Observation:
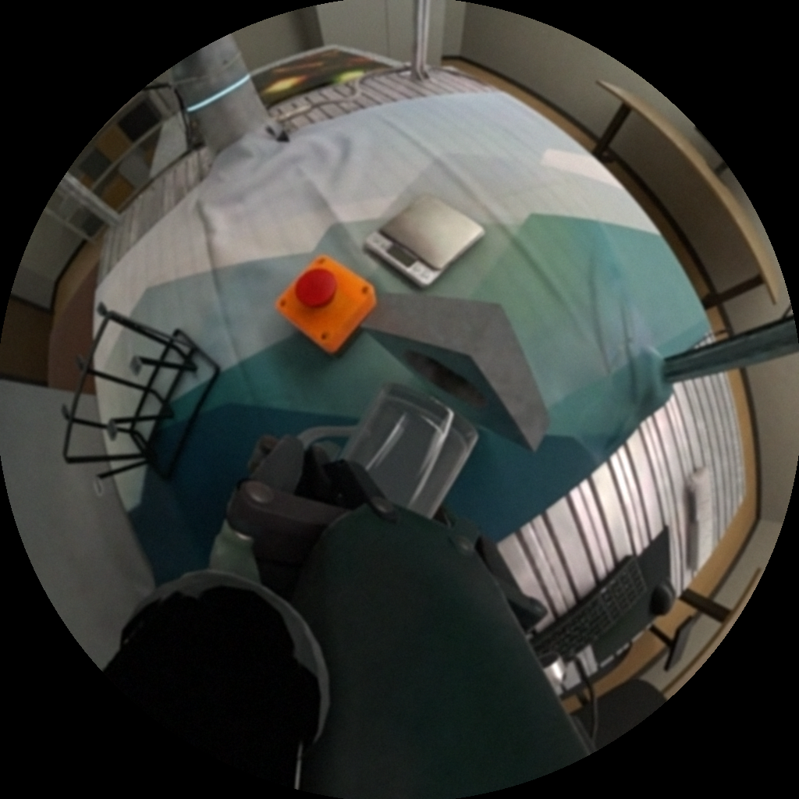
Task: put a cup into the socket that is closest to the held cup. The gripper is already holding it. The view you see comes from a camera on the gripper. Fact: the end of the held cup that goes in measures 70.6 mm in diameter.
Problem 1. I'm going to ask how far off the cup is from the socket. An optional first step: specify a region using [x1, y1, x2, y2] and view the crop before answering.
[310, 280, 560, 530]
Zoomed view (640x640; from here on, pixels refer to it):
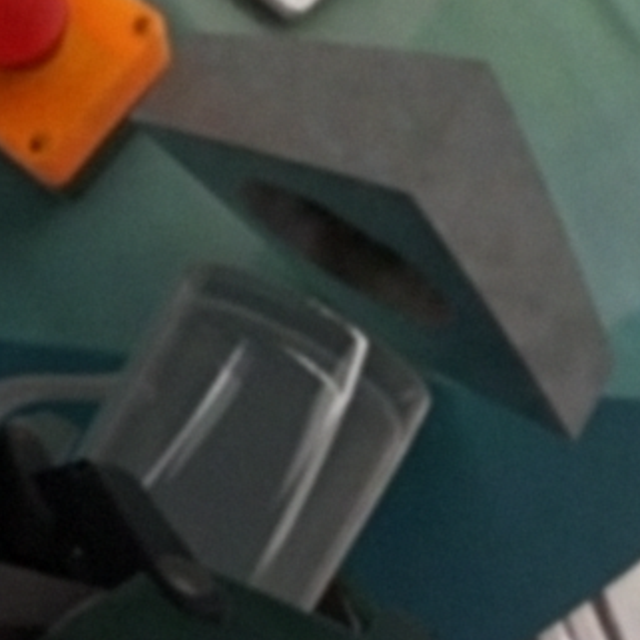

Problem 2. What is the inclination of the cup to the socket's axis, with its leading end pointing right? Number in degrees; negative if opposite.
-3

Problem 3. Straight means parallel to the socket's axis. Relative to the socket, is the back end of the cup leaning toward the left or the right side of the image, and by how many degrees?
Toward the right side, 3 degrees
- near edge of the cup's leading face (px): x=326, y=304
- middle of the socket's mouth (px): x=343, y=255
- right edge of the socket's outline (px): x=450, y=325

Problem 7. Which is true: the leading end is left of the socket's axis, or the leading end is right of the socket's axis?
right

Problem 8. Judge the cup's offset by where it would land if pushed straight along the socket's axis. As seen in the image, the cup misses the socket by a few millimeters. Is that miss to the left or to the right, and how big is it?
To the right, 3.0 mm
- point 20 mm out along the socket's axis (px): x=305, y=316

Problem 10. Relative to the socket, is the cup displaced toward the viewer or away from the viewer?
Toward the viewer
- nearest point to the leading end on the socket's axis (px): x=292, y=335
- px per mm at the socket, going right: 3.6
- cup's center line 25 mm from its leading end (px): x=256, y=423
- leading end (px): x=305, y=337
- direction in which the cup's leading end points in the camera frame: [0.50, -0.84, 0.21]
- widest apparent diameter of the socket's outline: 258 px
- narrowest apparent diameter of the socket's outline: 57 px

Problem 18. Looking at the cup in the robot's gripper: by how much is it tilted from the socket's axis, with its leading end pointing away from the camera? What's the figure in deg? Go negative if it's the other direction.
8

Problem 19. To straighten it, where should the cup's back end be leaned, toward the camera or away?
It should be leaned away from the camera.
